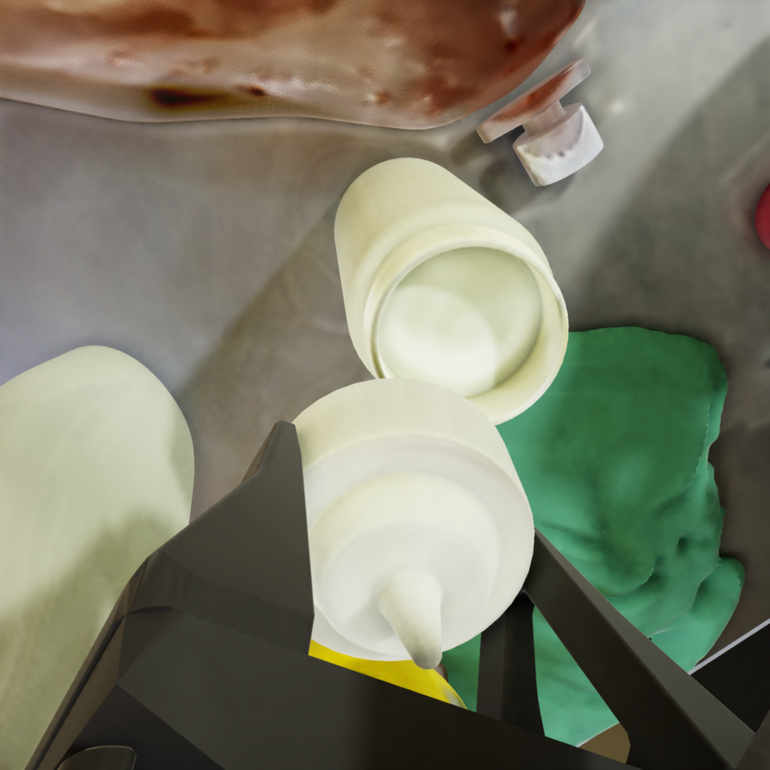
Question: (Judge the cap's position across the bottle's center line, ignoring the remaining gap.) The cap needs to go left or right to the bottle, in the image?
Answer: Right

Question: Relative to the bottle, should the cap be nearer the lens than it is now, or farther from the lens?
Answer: Nearer

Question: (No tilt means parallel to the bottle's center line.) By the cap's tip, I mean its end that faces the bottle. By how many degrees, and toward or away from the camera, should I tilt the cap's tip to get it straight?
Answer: 3.2 degrees, away from the camera.

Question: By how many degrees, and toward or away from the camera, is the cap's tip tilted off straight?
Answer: 3.2 degrees, toward the camera.

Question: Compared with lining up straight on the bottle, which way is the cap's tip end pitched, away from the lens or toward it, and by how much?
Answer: Toward the lens, 3.2°
